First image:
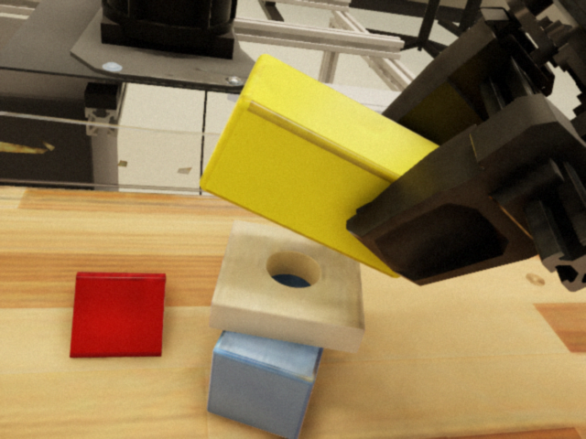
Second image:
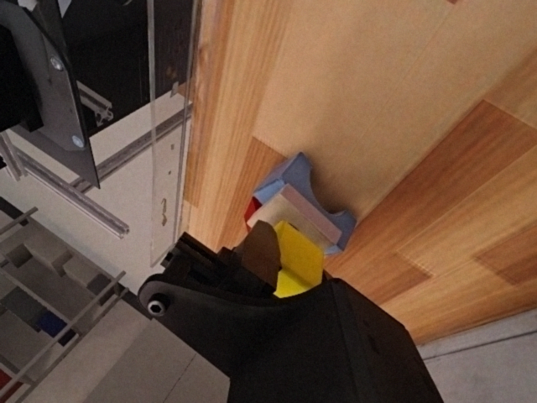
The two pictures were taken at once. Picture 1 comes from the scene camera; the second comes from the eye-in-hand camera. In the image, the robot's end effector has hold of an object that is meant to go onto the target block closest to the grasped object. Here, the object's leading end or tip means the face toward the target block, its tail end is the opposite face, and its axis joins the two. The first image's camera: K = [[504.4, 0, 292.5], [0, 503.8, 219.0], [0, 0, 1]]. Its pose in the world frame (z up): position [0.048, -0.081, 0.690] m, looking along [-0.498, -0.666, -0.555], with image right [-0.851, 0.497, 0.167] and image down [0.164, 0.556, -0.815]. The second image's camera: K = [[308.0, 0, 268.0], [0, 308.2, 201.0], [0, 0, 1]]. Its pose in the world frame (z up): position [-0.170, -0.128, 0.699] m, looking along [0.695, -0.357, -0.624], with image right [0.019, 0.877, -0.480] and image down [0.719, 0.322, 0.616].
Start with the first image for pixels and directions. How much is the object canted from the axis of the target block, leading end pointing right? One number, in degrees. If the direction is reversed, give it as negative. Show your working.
Leading end at (306, 205)
20 mm back along its center line: (342, 154)
If it were straight, that would be at (320, 142)
The difference has a component of 23.6 px right
At about 3.82 px/mm, that's 23.6 / 3.82 = 6.2 mm
Its tail end leans asin(6.2 / 20) = 18° that way, so its leading end points left
So: -18
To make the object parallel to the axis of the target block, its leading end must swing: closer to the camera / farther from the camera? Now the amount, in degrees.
closer, 6°
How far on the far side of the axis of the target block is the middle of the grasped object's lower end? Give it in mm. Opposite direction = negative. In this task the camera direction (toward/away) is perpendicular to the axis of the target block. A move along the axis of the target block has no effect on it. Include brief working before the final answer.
The first image: leading end at (306, 205), target block at (293, 268)
The second image: leading end at (268, 263), target block at (287, 233)
Let g be the gap along the axis, d the offset away from the first image's camera, and s the offset to the right in the first image
s ≈ 0.0 mm
In the first image it looks 18.2 mm out along the axis: 0.78 g + 0.63 d = 18.2
In the second image it looks 0.3 mm across the axis (right is positive): -0.95 d + 0.32 s = 0.3
Solving: g = 23.6 mm, d = -0.3 mm
So: -0.3
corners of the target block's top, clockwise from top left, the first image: (233, 218), (359, 240), (366, 330), (208, 303)
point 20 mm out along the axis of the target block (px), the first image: (304, 215)
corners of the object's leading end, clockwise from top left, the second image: (219, 273), (283, 217), (326, 250), (256, 299)
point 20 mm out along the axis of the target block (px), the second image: (271, 257)
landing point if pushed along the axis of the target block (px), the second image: (287, 233)
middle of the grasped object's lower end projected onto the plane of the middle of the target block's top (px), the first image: (292, 268)
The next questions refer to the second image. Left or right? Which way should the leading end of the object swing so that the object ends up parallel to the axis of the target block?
right
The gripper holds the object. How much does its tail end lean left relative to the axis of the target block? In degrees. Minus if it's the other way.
-12
